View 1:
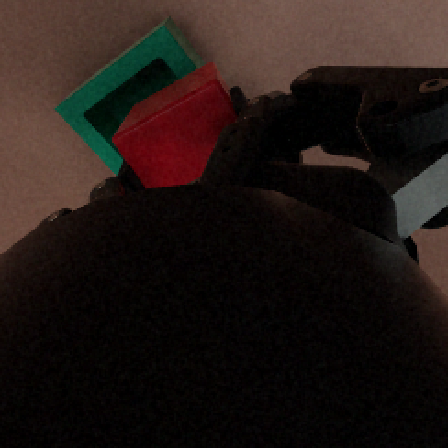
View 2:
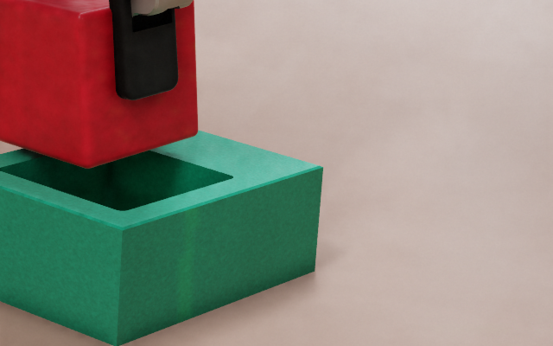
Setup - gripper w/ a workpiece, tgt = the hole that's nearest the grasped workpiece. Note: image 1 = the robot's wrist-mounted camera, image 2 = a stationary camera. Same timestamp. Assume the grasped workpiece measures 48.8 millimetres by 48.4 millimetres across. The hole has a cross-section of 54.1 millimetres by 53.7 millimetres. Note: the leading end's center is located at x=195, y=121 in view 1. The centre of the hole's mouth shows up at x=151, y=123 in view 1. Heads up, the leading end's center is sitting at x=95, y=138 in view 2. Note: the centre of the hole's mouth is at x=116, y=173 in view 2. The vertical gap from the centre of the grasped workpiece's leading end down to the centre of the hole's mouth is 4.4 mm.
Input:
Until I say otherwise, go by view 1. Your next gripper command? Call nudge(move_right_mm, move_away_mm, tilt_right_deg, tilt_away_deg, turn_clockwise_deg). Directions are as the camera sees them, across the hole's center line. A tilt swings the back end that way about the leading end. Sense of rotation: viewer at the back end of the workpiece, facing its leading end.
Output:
nudge(-22.6, 6.9, 1, 5, -6)
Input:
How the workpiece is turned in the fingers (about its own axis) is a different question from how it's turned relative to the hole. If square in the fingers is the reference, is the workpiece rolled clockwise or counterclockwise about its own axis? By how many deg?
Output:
0°
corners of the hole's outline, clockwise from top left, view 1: x=81, y=113, x=160, y=55, x=221, y=132, x=144, y=183
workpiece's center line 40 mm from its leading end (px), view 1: x=194, y=150
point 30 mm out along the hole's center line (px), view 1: x=143, y=148
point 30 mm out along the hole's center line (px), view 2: x=121, y=81
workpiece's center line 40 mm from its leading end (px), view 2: x=89, y=18
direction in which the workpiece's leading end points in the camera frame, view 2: [0.02, 0.95, 0.32]
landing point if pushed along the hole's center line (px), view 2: x=95, y=151
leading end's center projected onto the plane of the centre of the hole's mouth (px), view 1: x=195, y=118
